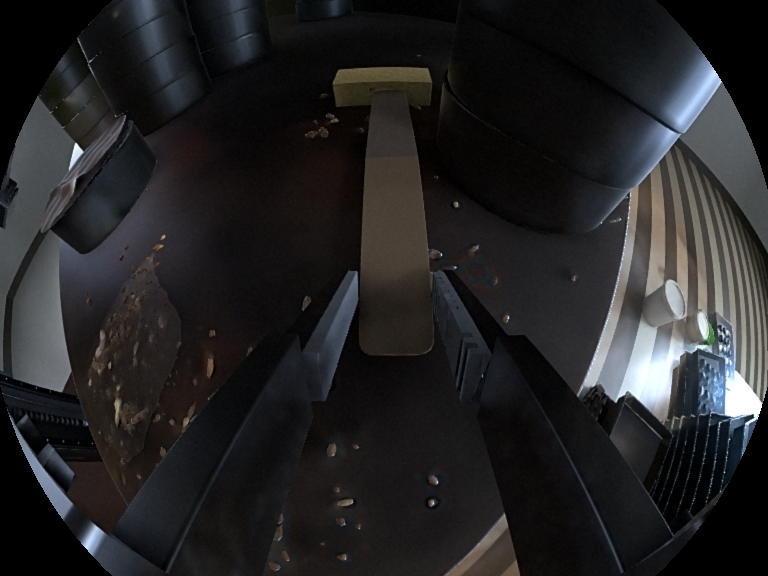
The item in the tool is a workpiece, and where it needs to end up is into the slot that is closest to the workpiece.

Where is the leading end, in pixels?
[389, 90]
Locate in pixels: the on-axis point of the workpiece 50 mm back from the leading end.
[389, 112]
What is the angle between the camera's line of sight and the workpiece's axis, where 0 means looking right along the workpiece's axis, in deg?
20°
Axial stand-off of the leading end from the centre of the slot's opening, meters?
0.0024 m
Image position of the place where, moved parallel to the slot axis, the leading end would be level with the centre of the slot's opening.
[389, 89]
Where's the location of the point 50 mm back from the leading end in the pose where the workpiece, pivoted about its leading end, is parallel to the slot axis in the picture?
[388, 116]
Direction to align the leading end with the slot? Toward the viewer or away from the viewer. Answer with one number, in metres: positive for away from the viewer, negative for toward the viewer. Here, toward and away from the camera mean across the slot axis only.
-0.0004
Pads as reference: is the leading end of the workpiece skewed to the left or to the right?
Left
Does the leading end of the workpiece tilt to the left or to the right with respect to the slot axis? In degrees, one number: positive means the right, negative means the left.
-1
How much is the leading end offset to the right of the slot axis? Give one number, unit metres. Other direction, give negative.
+0.0032
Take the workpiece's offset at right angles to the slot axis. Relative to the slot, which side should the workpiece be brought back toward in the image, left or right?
Left
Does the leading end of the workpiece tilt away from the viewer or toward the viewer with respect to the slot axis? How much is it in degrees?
Away, 5°
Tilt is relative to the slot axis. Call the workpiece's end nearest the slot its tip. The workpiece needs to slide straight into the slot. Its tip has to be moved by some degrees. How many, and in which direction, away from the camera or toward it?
5 degrees, toward the camera.
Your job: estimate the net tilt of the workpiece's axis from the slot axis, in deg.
5°
